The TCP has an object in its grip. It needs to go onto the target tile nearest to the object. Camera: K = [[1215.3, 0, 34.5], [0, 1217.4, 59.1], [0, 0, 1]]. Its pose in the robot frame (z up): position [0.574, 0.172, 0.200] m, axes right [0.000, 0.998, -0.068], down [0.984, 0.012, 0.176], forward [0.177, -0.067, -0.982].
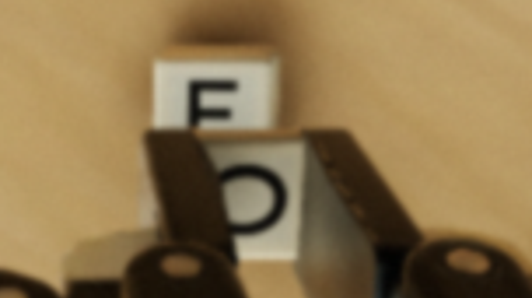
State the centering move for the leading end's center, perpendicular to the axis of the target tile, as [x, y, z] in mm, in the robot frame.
[-5.0, -2.0, 0.0]

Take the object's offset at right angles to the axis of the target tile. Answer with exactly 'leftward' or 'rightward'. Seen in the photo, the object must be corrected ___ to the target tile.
leftward

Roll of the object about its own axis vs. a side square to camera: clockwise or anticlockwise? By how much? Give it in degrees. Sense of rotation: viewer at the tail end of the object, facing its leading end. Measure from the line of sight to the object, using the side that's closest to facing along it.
24° clockwise

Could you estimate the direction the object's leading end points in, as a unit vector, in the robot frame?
[-0.16, -0.09, -0.98]

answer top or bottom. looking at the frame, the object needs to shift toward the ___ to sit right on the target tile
top

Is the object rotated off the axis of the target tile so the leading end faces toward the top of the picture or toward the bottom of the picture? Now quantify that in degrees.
Unclear from this view: somewhere between 14° up and 16° down. I'd look again from closer, or from another side.
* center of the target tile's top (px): [213, 114]
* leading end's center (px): [239, 188]
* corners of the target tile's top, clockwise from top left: [154, 55], [274, 57], [270, 173], [152, 170]
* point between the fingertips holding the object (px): [240, 191]
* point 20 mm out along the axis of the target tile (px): [223, 145]
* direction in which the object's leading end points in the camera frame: [-0.02, -0.33, 0.94]

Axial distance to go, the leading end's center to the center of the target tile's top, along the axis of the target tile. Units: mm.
Hard to tell when looking along the axis: about 14 to 35 mm. A look from the side would settle it.
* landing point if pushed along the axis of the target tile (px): [224, 145]
